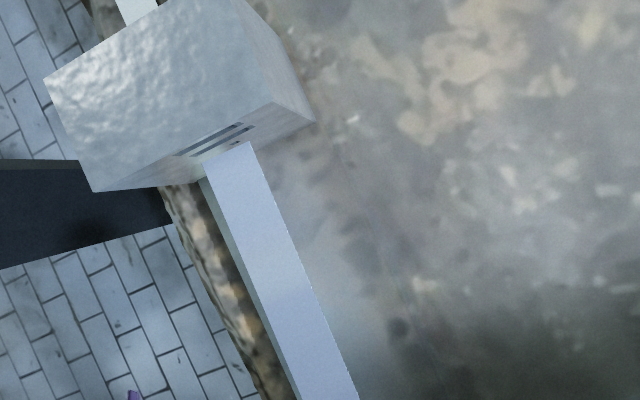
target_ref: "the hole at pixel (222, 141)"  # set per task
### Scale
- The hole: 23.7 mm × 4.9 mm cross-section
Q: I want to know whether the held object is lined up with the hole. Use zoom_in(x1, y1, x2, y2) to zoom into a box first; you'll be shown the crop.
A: zoom_in(130, 120, 380, 370)
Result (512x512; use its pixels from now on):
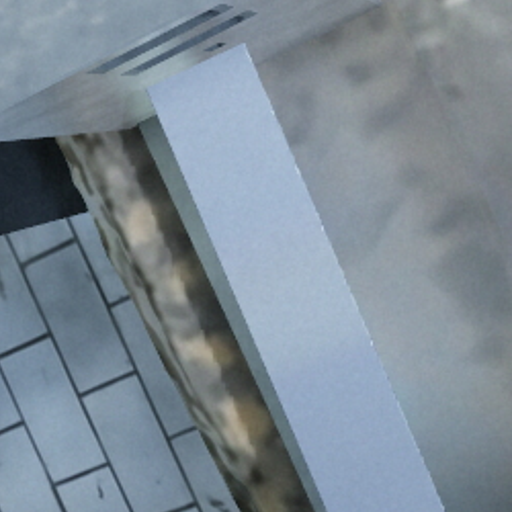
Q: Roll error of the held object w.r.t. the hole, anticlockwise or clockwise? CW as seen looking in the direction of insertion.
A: clockwise
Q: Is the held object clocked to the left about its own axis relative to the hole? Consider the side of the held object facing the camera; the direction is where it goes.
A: no
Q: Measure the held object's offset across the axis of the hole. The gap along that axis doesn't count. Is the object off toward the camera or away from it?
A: toward
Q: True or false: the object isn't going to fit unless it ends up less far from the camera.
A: False
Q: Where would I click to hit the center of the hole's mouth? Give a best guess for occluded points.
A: (188, 44)
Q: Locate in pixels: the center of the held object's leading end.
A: (194, 66)
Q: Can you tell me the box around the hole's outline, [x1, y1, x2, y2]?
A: [130, 15, 247, 70]
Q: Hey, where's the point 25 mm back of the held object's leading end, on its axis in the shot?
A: (249, 194)
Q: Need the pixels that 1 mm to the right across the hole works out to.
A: 5.4
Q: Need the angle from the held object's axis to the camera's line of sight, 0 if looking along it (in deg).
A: 78°
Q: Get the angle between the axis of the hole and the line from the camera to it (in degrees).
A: 77°
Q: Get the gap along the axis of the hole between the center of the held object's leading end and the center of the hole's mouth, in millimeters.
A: 6 mm
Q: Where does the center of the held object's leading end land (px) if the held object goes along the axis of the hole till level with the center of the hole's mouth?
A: (182, 37)
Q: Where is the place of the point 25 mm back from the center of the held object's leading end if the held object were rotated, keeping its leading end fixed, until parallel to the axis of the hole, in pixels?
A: (251, 194)
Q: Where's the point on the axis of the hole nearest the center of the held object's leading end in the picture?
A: (201, 71)
